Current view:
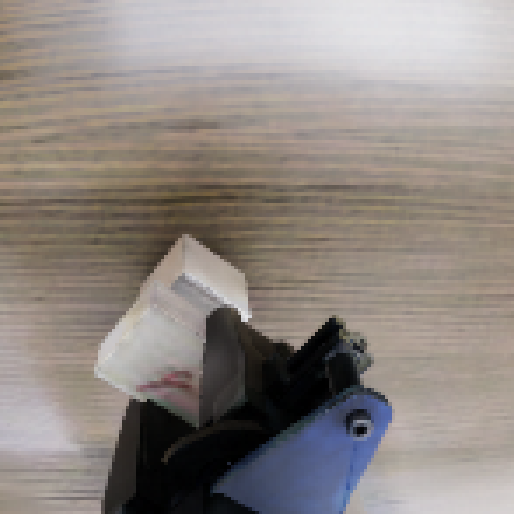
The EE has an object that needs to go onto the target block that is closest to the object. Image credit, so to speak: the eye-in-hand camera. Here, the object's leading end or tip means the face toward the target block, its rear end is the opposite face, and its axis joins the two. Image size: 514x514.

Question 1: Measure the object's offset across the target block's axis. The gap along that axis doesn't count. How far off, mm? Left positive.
-4.7 mm
